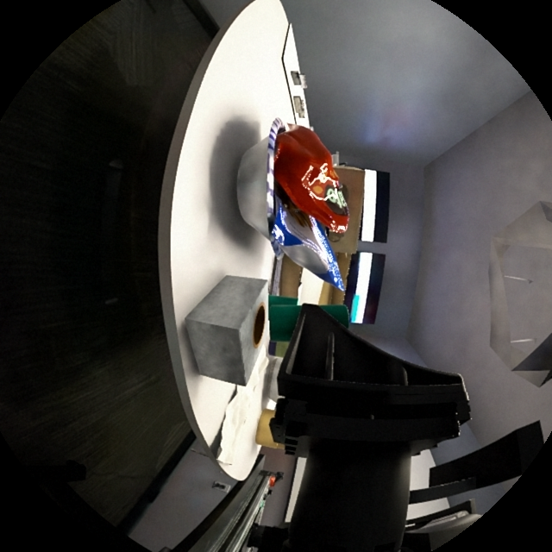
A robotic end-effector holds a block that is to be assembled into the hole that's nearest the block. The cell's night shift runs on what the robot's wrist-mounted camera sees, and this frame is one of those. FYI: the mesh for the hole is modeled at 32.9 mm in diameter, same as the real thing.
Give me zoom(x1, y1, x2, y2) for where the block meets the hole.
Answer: zoom(250, 260, 390, 400)
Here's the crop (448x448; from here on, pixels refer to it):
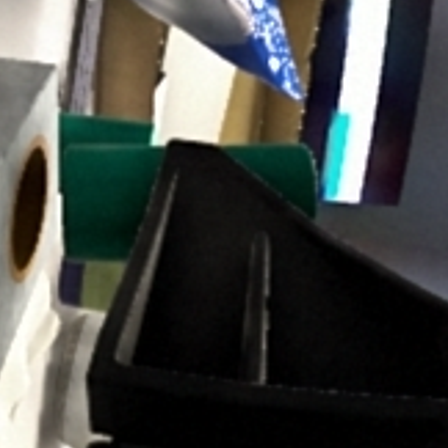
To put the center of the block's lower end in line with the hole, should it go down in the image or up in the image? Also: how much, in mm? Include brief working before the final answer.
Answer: Leading end at x=66, y=203, hole at x=31, y=209
Gap along the axis ≈ 9.3 mm
Pushed straight in, it lands at x=30, y=198
Its miss has a component of 10.7 px up in the image
Scale that way ≈ 3.9 px/mm
Offset = 10.7 / 3.9 = 2.7 mm
So: 2.7 mm down
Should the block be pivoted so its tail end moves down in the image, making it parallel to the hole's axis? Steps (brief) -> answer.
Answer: Leading end at x=66, y=203
50 mm back along its center line: x=266, y=201
If it were straight, that would be at x=267, y=228
The difference has a component of 27.1 px up in the image
At about 4.01 px/mm, that's 27.1 / 4.01 = 6.8 mm
Its tail end leans asin(6.8 / 50) = 8° that way, so its leading end points down in the image
So: Yes
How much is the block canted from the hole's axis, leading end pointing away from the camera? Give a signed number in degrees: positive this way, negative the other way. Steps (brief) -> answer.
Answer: If it were straight, the block would be seen about 79° from end-on
It's seen about 85° from end-on
Its tail end leans 85 - 79 = 6° away from the camera, so its leading end points towards the camera
So: -6
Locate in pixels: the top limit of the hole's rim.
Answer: x=40, y=145
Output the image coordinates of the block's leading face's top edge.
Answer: x=67, y=144
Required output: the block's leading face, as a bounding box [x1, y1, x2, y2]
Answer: [60, 145, 71, 262]
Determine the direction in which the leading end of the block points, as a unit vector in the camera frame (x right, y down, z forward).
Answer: [-1.00, 0.01, 0.07]
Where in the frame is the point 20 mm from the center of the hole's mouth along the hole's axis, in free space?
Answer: x=108, y=220
